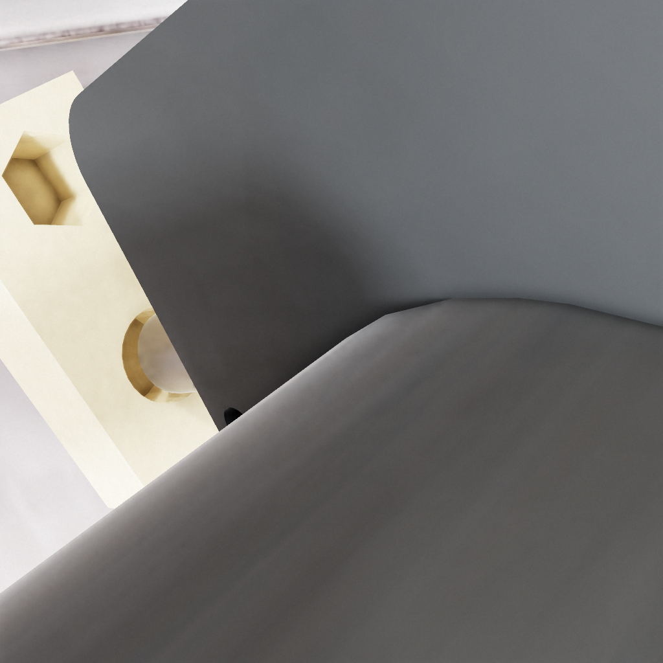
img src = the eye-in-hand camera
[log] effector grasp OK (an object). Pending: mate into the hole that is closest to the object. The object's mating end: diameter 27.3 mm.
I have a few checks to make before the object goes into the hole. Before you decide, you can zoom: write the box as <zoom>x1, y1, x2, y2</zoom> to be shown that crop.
<zoom>80, 270, 270, 460</zoom>
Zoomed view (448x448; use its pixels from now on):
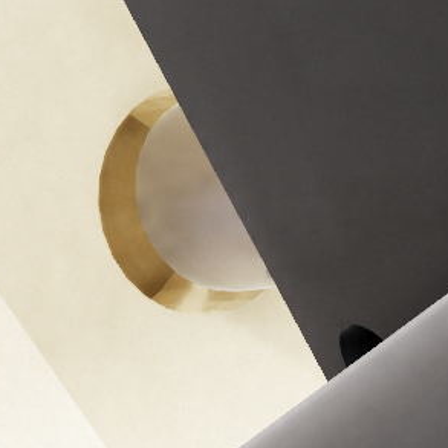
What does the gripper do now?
Swing the object's rear end 3° down in the image, pivoting on its leading end. Move the object 1.7 mm towards the camera. Then guide it straight in.
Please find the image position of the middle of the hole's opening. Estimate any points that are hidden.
[203, 198]
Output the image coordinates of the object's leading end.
[219, 192]
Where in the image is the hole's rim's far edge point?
[298, 187]
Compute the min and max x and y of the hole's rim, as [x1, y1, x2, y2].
[98, 84, 298, 315]
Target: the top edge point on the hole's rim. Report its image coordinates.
[188, 83]
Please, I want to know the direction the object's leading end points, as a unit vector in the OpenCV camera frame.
[-0.67, 0.14, 0.73]
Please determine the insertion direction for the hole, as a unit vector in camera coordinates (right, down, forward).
[-0.69, 0.09, 0.72]
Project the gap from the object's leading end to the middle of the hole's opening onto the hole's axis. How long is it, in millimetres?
1.5 mm
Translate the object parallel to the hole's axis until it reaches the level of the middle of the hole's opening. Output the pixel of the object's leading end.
[213, 193]
